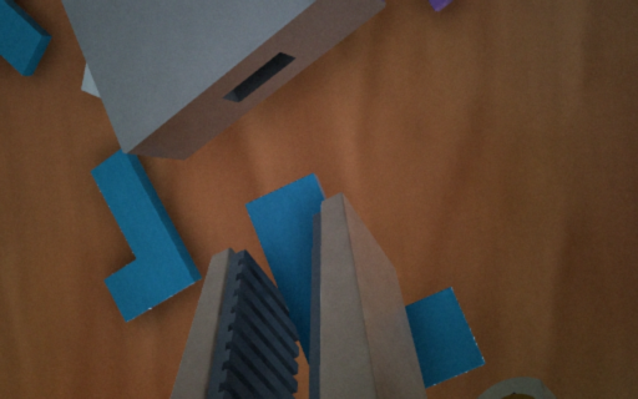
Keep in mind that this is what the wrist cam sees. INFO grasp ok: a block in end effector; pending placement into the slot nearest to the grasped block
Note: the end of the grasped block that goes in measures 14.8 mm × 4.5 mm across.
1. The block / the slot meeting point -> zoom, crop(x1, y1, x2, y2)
crop(90, 0, 430, 340)
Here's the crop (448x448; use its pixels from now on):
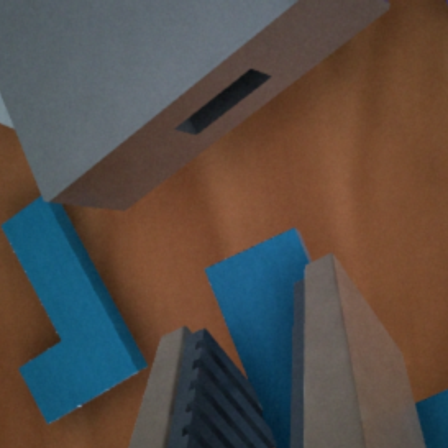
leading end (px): [252, 250]
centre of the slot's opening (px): [222, 103]
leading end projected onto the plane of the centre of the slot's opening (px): [192, 121]
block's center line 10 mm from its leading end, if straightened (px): [279, 309]
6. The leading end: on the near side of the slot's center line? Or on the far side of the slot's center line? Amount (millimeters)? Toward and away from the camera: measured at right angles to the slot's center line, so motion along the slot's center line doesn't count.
1.3 mm to the far side
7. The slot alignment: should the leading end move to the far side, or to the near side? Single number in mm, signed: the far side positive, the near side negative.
-1.3
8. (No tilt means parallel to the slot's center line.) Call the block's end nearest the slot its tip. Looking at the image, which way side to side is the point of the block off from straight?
Right
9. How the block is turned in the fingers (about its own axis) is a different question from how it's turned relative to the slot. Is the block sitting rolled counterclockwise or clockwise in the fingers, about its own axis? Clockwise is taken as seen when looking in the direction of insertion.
clockwise
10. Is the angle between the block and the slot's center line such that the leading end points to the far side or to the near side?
near side
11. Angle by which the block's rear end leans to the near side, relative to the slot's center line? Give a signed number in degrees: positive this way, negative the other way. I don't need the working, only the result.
-3.9
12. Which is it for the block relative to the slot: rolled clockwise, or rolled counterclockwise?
clockwise
